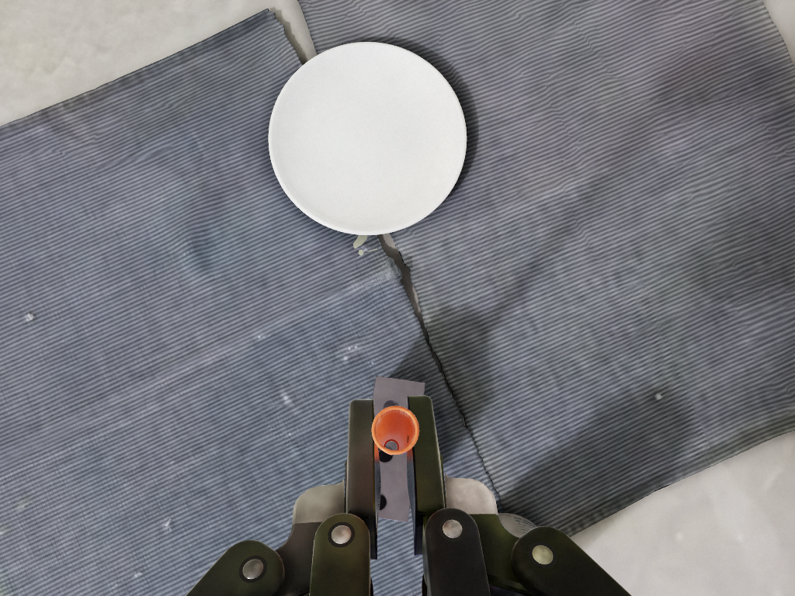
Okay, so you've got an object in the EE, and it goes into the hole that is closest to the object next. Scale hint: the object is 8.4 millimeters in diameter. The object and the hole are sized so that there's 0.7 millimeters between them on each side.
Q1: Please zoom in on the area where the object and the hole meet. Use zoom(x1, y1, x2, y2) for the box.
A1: zoom(350, 400, 450, 500)
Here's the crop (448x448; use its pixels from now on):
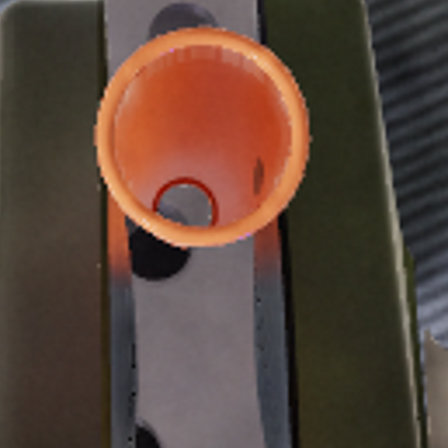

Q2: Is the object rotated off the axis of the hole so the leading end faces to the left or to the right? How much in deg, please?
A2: Right, 0.4°

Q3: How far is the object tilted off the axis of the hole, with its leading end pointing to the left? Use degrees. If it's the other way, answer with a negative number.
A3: -0.4

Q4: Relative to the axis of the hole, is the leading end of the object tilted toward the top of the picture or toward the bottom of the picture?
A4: Up

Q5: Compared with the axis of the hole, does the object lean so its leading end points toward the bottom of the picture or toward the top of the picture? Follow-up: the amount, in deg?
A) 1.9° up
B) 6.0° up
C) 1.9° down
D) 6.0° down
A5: B

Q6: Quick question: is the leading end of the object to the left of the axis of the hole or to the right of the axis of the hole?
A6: Right

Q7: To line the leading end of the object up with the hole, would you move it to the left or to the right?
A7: Left

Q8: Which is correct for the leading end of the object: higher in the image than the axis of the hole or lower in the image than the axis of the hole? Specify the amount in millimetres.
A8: Higher, 2.7 mm

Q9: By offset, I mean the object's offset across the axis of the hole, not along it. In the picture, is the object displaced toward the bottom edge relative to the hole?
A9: No
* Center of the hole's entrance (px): (155, 241)
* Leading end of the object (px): (184, 212)
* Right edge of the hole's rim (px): (193, 241)
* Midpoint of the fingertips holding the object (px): (188, 93)
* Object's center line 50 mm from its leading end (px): (185, 206)
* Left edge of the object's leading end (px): (151, 212)
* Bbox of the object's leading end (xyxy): [151, 178, 217, 246]
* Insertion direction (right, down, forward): [-0.02, 0.36, 0.93]
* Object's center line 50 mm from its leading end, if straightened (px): (189, 156)
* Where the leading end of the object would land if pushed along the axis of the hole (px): (183, 219)
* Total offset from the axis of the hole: 4.5 mm
